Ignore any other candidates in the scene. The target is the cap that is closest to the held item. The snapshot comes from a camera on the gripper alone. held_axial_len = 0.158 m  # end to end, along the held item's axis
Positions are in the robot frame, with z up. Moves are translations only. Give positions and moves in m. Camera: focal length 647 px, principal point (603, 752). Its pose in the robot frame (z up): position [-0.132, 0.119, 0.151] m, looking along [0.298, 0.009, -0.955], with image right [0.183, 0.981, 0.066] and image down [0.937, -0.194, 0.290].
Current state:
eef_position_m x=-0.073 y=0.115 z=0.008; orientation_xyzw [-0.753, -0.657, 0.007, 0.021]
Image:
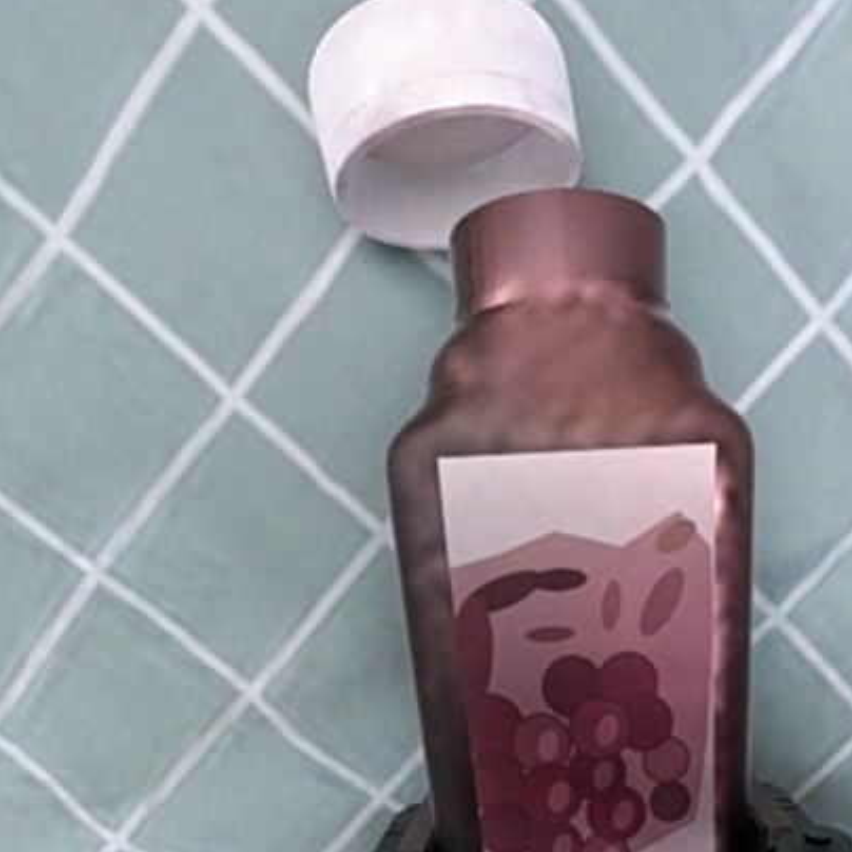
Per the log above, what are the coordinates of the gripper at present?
x=-0.073 y=0.115 z=0.008
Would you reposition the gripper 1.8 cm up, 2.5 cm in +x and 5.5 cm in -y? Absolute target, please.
x=-0.048 y=0.060 z=0.026
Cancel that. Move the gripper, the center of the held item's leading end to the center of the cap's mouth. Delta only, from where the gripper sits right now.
x=-0.011 y=-0.014 z=-0.003
